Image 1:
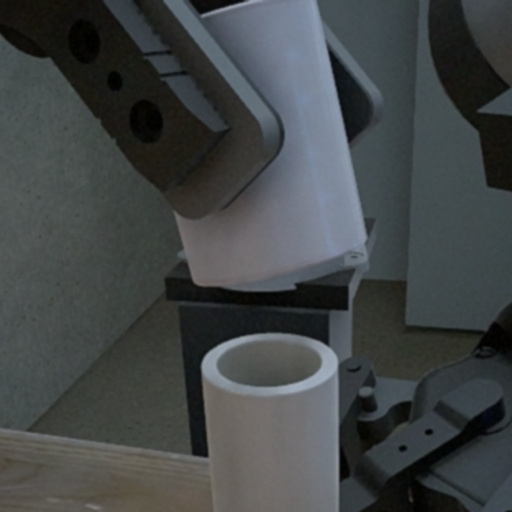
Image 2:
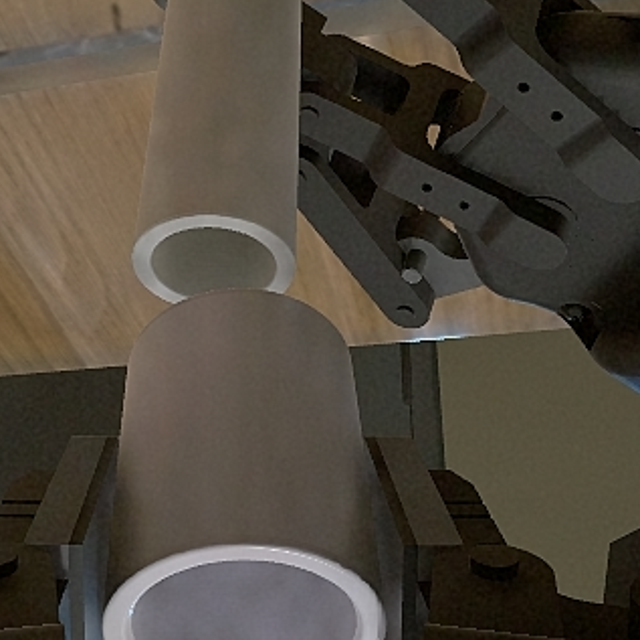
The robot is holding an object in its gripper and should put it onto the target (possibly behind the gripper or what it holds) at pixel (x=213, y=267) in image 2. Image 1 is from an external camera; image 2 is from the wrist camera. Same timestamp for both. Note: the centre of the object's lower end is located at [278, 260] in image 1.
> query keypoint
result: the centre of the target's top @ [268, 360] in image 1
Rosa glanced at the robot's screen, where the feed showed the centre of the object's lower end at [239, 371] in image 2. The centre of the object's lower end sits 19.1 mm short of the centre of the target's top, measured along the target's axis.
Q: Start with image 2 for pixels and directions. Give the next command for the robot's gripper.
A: Tilt the object's rear end 3° left and 15° to the far side, pivoting on its leading end. Move the object 5.3 mm left. Then push it straight on.

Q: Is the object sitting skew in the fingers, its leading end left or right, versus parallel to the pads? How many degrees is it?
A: Left, 1°

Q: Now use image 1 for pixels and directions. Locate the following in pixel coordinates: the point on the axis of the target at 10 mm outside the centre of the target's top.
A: [266, 314]

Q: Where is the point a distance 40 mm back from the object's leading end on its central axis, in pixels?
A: [227, 48]

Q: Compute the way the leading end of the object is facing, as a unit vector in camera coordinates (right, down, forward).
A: [0.26, 0.94, 0.20]

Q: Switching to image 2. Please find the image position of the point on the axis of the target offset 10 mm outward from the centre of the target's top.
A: [208, 319]

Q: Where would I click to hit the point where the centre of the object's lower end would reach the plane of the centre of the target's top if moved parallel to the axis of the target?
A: [245, 269]

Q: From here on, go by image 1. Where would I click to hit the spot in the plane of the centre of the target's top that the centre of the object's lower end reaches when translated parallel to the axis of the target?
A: [281, 349]
